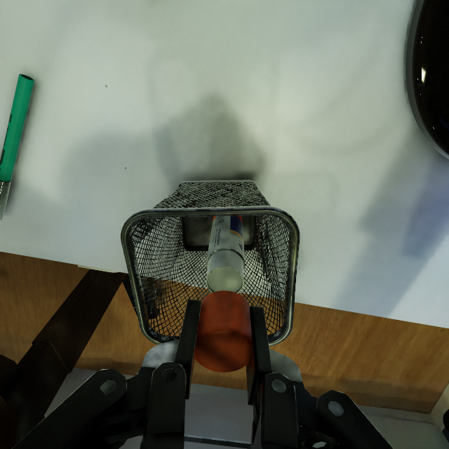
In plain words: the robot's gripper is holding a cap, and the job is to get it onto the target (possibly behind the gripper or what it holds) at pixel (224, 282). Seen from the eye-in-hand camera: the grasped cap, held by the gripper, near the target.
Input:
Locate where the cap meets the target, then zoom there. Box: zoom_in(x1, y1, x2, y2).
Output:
zoom_in(150, 230, 330, 410)
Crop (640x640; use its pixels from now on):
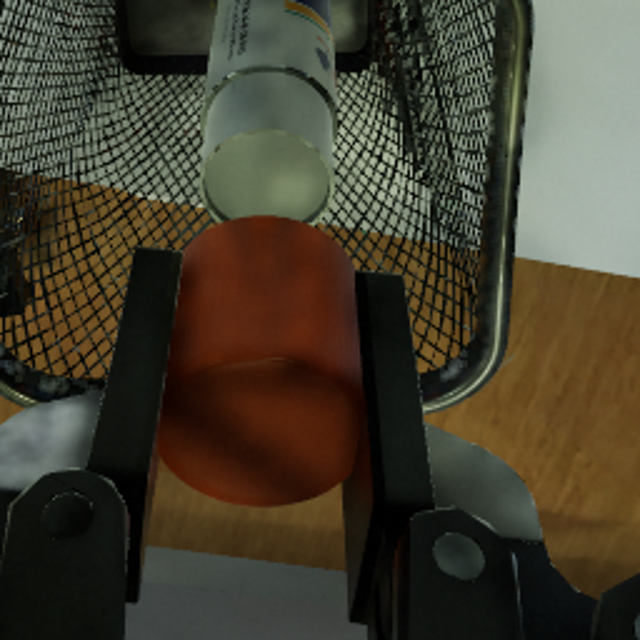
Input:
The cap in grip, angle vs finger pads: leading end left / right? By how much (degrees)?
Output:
0°
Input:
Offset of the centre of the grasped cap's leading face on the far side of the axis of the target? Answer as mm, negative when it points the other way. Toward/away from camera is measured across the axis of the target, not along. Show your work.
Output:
Leading end at (264, 290), target at (266, 186)
Gap along the axis ≈ 31.5 mm
Pushed straight on, it lands at (269, 162)
Its miss has a component of 23.9 px toward the camera
Scale that way ≈ 4.72 px/mm
Offset = 23.9 / 4.72 = 5.1 mm
=> -5.1
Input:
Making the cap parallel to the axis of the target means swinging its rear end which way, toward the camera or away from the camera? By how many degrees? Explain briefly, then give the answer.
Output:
If it were straight, the cap would be seen about 42° from end-on
It's seen about 42° from end-on
Its rear end leans 42 - 42 = 0°
=> 0°
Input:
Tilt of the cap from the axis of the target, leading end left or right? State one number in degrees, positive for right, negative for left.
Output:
0
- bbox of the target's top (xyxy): [199, 129, 333, 239]
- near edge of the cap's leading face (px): (268, 214)
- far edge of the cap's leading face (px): (261, 361)
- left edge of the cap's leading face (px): (170, 286)
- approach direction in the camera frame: [0.03, -0.42, 0.91]
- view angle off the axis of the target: 37°
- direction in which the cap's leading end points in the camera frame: [0.02, -0.42, 0.91]
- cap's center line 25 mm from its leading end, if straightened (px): (259, 435)
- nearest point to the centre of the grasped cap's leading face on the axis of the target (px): (261, 317)
